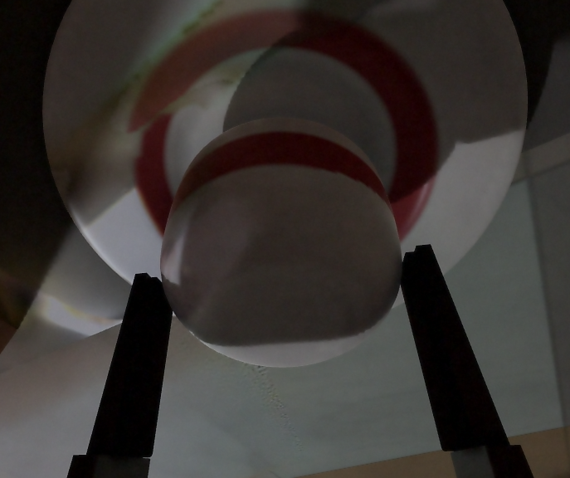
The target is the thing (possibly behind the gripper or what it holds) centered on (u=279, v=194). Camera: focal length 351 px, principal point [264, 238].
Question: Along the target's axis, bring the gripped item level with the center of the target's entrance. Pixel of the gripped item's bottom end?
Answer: [279, 212]
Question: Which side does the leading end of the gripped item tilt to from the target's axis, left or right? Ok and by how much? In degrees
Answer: 1.1° right
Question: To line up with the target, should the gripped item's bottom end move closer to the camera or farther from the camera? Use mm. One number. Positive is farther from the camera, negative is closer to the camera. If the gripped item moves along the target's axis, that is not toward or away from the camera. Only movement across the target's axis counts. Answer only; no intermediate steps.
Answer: -7.8
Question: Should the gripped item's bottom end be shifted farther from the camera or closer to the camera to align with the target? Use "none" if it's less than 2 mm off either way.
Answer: closer
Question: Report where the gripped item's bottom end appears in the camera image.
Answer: [279, 216]
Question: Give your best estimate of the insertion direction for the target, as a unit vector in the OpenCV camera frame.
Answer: [0.02, -0.61, 0.79]
